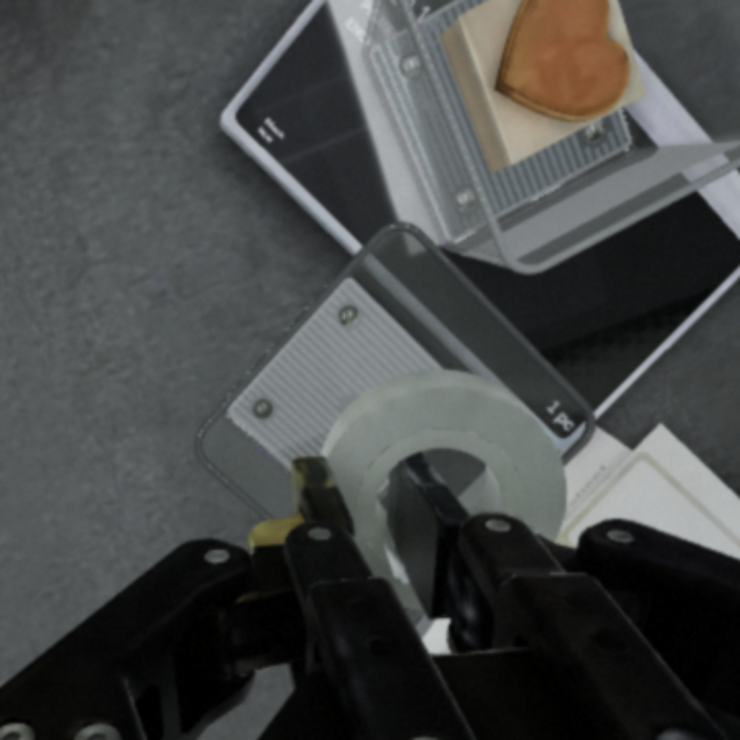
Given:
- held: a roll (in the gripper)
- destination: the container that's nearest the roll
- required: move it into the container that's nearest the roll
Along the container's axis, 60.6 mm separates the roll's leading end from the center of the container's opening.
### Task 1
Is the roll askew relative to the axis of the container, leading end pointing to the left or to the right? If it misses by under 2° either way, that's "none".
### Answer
right
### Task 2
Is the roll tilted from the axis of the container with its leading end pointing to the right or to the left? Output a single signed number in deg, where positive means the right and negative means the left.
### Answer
10.8
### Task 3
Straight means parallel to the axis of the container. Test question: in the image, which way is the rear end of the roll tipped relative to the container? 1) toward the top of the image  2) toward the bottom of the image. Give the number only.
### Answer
2
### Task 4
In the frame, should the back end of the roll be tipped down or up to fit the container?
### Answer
up
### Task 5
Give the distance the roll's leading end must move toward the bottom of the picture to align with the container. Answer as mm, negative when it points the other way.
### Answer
1.0
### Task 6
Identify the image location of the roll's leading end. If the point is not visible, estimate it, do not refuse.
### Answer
[428, 477]
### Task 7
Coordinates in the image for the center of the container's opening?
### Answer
[396, 436]
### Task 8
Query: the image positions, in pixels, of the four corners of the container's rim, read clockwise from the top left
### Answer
[400, 217], [600, 424], [394, 625], [190, 447]
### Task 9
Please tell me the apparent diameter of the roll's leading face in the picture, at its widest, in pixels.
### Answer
228 px
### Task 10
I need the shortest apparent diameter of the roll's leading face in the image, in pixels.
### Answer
204 px
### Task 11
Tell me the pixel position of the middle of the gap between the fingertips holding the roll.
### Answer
[355, 493]
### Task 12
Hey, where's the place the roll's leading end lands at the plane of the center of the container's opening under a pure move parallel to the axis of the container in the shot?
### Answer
[369, 433]
